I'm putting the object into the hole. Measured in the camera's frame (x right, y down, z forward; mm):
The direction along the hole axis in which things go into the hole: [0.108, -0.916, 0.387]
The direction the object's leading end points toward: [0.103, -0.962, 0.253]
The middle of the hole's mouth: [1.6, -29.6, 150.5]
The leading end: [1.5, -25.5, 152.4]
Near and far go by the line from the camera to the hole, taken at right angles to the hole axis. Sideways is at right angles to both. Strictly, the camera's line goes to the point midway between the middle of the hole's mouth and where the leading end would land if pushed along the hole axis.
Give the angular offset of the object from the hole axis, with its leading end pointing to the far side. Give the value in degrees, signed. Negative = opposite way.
-8.1

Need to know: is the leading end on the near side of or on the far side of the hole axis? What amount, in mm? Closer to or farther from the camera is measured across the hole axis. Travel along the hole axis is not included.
Far side, 3.3 mm

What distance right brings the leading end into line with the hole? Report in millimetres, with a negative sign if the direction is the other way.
-0.5

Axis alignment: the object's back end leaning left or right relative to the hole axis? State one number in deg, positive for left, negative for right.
-0.7
